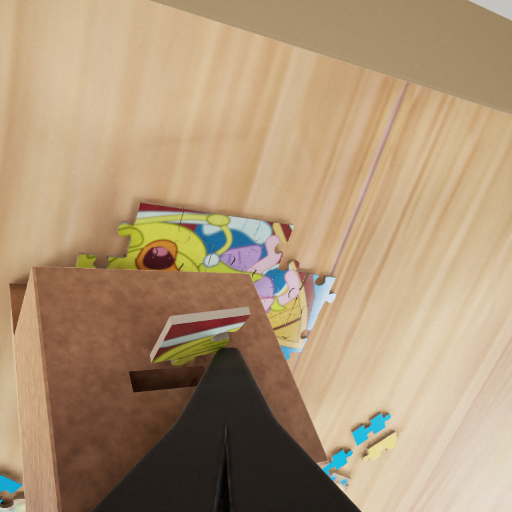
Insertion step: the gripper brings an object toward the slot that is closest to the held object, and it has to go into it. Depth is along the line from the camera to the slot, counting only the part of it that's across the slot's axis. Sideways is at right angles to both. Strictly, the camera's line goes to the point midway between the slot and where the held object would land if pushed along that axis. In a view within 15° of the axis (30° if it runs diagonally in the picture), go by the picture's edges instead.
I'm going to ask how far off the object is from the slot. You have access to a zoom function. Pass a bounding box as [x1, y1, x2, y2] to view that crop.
[80, 230, 250, 400]
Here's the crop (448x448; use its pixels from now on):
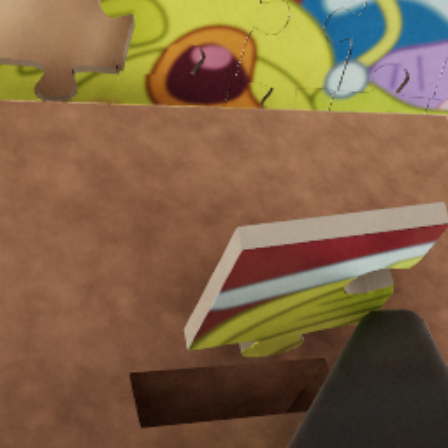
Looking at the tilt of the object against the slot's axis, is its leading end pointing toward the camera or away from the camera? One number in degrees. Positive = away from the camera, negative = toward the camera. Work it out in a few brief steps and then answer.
If it were straight, the object would be seen about 38° from end-on
It's seen about 23° from end-on
Its rear end leans 38 - 23 = 15° toward the camera, so its leading end points away from the camera
=> 15
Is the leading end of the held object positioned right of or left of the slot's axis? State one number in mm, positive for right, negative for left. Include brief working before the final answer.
Leading end at [265, 345], slot at [237, 391]
Gap along the axis ≈ 7.4 mm
Pushed straight in, it lands at [235, 391]
Its miss has a component of 1.5 px left
Scale that way ≈ 11.54 px/mm
Offset = 1.5 / 11.54 = 0.1 mm
=> -0.1
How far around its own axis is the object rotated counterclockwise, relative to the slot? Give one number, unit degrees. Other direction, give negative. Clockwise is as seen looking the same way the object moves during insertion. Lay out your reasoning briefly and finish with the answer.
Across its leading end, its midline runs from [236, 350] to [293, 341]
Matched to the slot, that would run from [235, 350] to [293, 341]
So it's rolled about 1° counterclockwise
=> 1
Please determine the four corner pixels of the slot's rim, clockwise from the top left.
[128, 372], [325, 357], [340, 408], [140, 428]
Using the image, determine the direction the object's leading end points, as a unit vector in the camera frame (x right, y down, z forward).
[-0.34, 0.49, 0.80]
